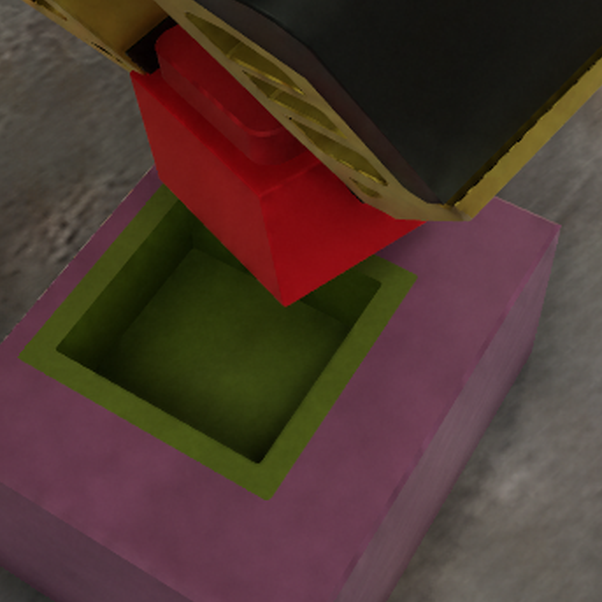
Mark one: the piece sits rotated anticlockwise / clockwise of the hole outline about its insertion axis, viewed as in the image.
clockwise

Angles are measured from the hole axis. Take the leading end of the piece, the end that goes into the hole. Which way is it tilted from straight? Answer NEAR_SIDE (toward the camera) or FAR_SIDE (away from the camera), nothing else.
NEAR_SIDE

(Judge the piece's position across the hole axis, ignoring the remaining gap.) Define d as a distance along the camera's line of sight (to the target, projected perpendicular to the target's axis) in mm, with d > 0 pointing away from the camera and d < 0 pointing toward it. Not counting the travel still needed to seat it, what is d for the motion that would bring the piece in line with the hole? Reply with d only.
-11.9

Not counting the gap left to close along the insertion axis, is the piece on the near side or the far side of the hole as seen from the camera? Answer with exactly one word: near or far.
far

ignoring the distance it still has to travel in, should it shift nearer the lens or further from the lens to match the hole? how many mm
nearer the lens, 11.9 mm

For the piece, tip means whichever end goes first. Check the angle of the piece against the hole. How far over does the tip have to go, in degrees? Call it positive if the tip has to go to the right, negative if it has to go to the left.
-8°

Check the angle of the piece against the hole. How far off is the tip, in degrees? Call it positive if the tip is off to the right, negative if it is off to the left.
+8°

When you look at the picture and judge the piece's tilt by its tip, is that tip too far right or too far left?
The tip is too far right.

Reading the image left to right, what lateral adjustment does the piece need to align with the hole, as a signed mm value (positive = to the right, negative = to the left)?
-13.3 mm

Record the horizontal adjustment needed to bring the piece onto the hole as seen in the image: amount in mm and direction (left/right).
13.3 mm left
